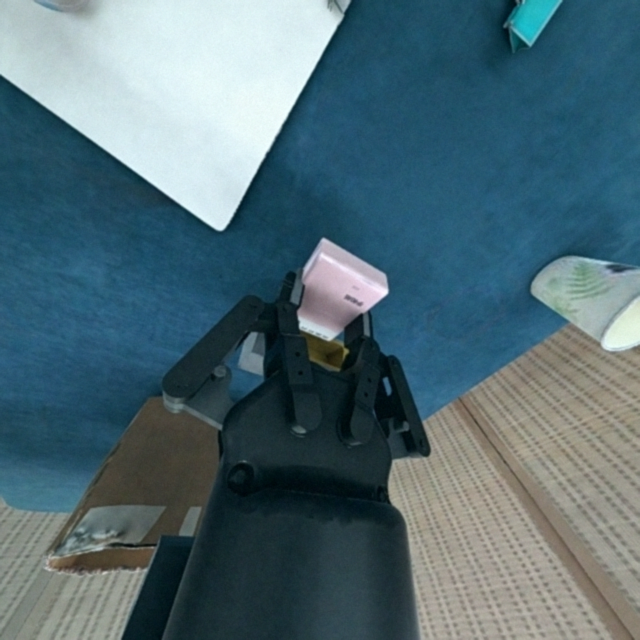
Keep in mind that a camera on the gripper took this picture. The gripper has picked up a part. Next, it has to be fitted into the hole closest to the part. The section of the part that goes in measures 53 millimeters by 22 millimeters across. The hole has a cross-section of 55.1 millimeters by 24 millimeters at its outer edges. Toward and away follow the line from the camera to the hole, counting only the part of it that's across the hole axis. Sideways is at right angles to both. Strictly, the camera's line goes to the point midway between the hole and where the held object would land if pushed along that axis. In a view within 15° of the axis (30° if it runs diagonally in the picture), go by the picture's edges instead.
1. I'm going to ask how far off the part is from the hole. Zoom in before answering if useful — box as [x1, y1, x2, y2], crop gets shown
[200, 230, 400, 430]
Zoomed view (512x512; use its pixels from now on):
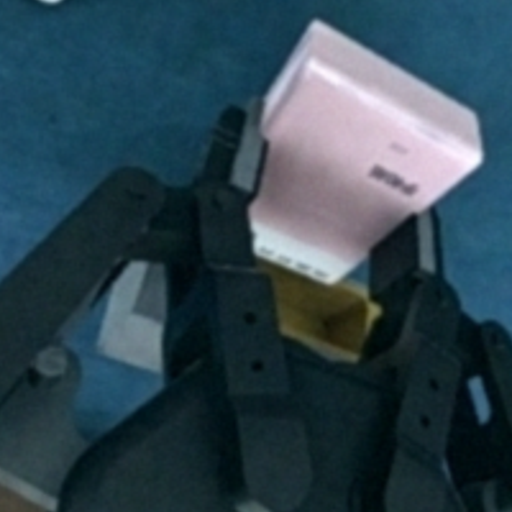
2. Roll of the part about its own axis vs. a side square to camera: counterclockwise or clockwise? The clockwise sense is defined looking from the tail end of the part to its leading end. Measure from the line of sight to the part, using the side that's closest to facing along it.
Counterclockwise
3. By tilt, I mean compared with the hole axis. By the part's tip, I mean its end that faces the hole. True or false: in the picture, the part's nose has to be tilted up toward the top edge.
True
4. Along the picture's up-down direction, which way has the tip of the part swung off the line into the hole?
Downward
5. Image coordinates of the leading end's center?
[271, 238]
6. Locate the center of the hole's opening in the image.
[305, 301]
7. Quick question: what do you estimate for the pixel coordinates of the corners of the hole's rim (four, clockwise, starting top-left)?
[242, 242], [368, 299], [365, 358], [229, 304]
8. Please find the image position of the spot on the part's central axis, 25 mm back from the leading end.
[306, 197]
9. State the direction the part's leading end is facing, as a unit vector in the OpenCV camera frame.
[-0.49, 0.52, 0.70]
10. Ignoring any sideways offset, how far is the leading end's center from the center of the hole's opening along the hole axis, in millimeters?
3.5 mm
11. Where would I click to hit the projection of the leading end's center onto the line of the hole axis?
[310, 297]
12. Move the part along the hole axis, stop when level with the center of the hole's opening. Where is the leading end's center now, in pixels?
[266, 242]
